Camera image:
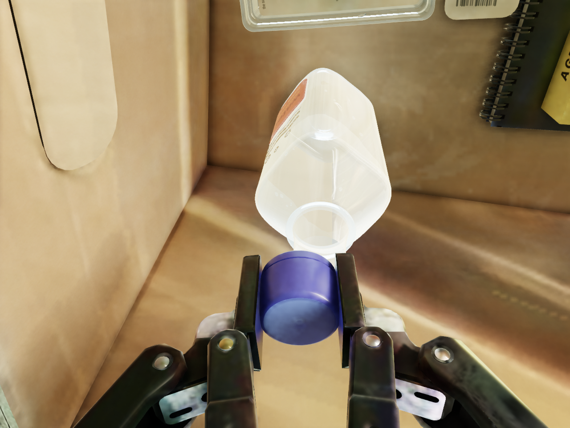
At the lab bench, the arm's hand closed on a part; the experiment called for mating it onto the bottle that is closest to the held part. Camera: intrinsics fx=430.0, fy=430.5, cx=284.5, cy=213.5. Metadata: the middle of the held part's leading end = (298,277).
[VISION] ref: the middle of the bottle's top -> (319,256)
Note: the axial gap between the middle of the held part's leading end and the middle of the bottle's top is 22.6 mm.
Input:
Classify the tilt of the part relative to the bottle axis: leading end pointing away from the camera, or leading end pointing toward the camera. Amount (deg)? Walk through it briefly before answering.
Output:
Leading end at (298,277)
20 mm back along its center line: (299,318)
If it were straight, that would be at (295,316)
The difference has a component of 2.1 px away from the camera
At about 2.0 px/mm, that's 2.1 / 2.0 = 1.0 mm
Its back end leans asin(1.0 / 20) = 3° that way, so its leading end points toward the camera
Answer: Toward, 3°
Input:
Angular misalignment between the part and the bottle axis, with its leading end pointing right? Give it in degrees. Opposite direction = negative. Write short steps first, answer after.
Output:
Leading end at (298,277)
20 mm back along its center line: (299,318)
If it were straight, that would be at (295,316)
The difference has a component of 4.6 px right
At about 2.88 px/mm, that's 4.6 / 2.88 = 1.6 mm
Its back end leans asin(1.6 / 20) = 5° that way, so its leading end points left
Answer: -5
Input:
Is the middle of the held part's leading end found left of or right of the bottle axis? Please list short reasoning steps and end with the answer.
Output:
Leading end at (298,277), bottle at (319,256)
Gap along the axis ≈ 22.6 mm
Pushed straight on, it lands at (302,241)
Its miss has a component of 18.2 px left
Scale that way ≈ 2.31 px/mm
Offset = 18.2 / 2.31 = 7.9 mm
Answer: Left
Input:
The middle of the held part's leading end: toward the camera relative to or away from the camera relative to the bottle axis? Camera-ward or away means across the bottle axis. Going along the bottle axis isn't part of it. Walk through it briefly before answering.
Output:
Leading end at (298,277), bottle at (319,256)
Gap along the axis ≈ 22.6 mm
Pushed straight on, it lands at (302,241)
Its miss has a component of 13.9 px toward the camera
Scale that way ≈ 1.81 px/mm
Offset = 13.9 / 1.81 = 7.7 mm
Answer: Toward
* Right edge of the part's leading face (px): (336,278)
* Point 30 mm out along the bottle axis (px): (317,307)
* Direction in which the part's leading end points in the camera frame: [0.01, -0.60, 0.80]
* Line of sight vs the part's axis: 45°
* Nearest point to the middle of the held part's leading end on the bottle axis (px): (317,293)
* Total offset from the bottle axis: 11.0 mm
